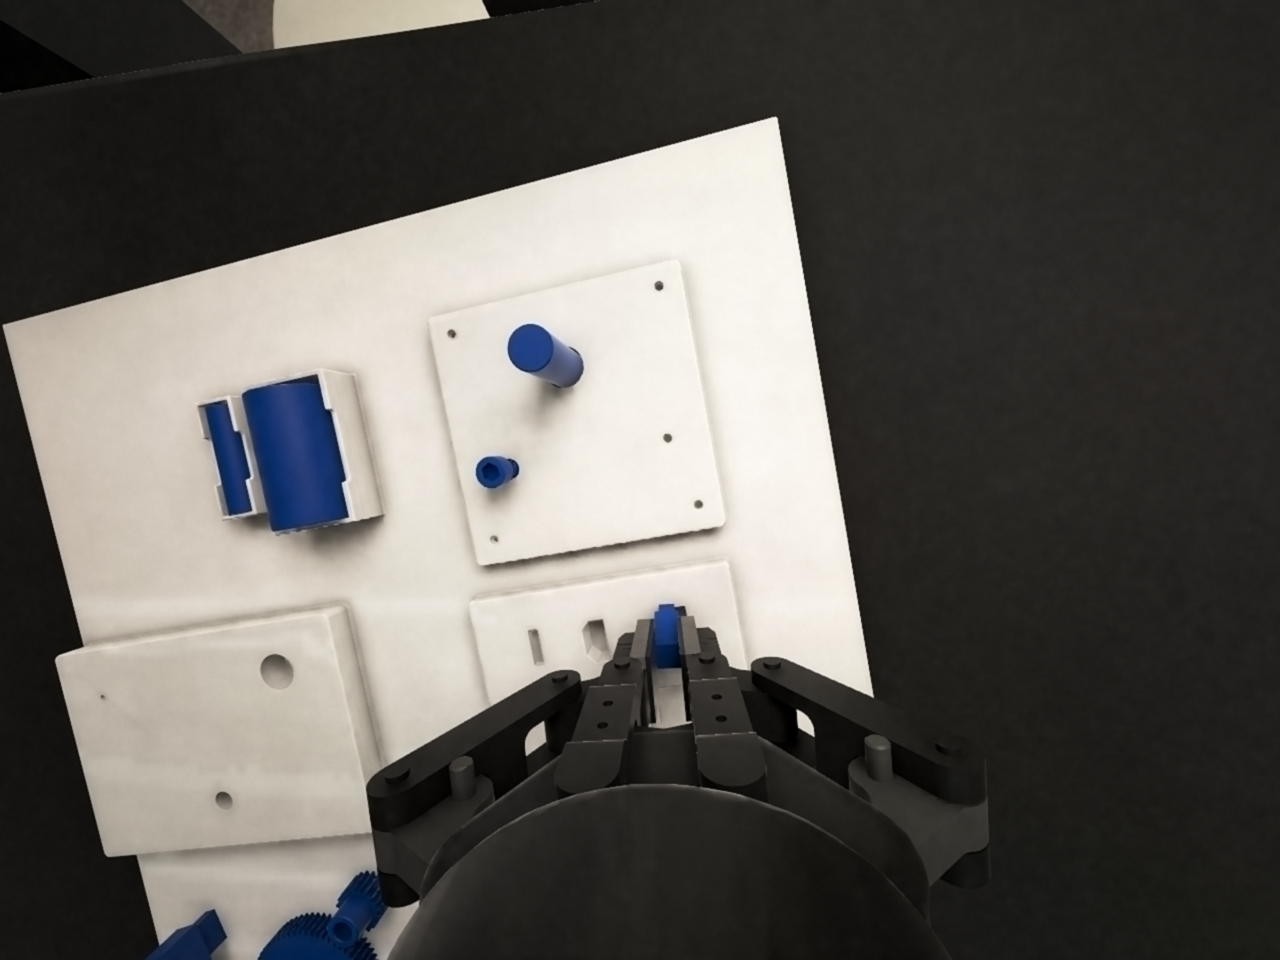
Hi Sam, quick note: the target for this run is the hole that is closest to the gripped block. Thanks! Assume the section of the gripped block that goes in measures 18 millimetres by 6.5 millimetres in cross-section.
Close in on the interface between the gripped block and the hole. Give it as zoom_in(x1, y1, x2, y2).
zoom_in(630, 550, 730, 650)
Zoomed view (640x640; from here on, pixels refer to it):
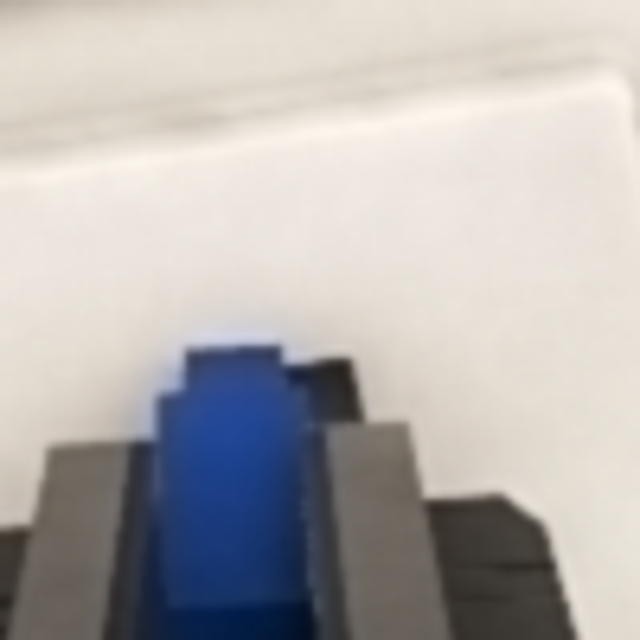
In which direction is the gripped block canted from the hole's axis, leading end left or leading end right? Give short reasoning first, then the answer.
Leading end at (241, 476)
20 mm back along its center line: (244, 629)
If it were straight, that would be at (222, 600)
The difference has a component of 25.2 px right
At about 16.94 px/mm, that's 25.2 / 16.94 = 1.5 mm
Its tail end leans asin(1.5 / 20) = 4° that way, so its leading end points left
So: Left
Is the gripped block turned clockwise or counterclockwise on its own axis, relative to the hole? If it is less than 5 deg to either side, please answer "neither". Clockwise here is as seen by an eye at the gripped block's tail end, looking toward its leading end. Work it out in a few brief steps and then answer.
Across its leading end, its midline runs from (192, 478) to (291, 473)
Matched to the hole, that would run from (193, 483) to (290, 468)
So it's rolled about 7° clockwise
So: Clockwise
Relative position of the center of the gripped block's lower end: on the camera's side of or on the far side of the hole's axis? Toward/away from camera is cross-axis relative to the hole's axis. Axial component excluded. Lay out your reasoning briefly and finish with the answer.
Leading end at (241, 476), hole at (322, 507)
Gap along the axis ≈ 2.0 mm
Pushed straight in, it lands at (243, 465)
Its miss has a component of 30.4 px towards the camera
Scale that way ≈ 14.64 px/mm
Offset = 30.4 / 14.64 = 2.1 mm
So: Camera's side
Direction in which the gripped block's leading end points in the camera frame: [0.05, -0.16, 0.99]
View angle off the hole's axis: 21 deg
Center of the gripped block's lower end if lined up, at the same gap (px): (321, 519)
